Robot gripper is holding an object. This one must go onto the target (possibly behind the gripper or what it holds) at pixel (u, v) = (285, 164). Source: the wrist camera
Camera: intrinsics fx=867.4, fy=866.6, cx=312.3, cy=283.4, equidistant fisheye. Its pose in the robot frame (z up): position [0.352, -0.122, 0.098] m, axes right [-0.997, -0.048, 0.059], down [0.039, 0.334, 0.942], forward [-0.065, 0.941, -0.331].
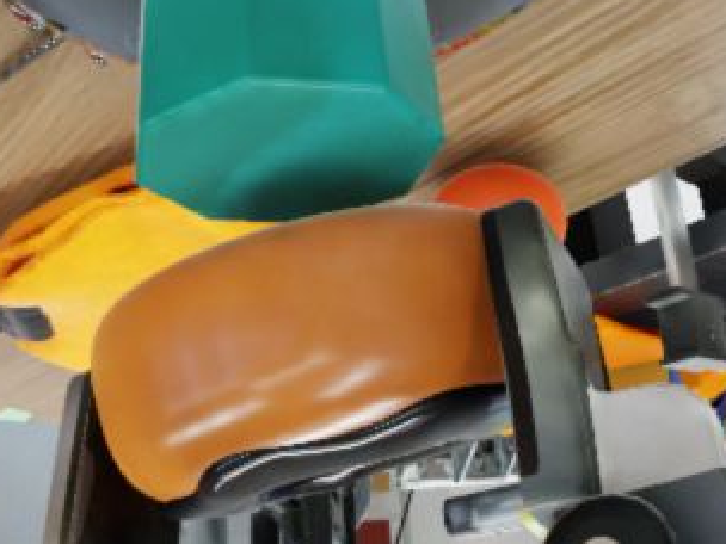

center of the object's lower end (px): (296, 277)
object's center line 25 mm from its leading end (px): (341, 455)
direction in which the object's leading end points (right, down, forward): [-0.24, -0.94, 0.25]
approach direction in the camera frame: [-0.06, -0.94, 0.33]
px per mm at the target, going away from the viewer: 3.6
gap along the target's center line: 9.7 mm
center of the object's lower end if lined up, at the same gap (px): (288, 236)

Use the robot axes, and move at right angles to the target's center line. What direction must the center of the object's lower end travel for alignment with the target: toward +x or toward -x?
+x

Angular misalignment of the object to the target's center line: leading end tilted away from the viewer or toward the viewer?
toward

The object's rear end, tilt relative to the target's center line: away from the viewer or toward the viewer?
away

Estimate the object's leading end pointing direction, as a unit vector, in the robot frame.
[0.19, -0.07, -0.98]

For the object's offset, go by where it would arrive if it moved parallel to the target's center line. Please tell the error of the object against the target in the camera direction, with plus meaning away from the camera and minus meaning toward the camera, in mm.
+14.8 mm

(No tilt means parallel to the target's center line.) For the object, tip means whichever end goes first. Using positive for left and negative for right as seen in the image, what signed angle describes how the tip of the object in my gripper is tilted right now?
10.8°

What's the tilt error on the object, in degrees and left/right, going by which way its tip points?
10.8° left

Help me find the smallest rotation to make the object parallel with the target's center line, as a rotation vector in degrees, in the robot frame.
[4, 11, 0]

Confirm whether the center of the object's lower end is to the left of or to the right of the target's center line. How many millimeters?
right, 0.6 mm
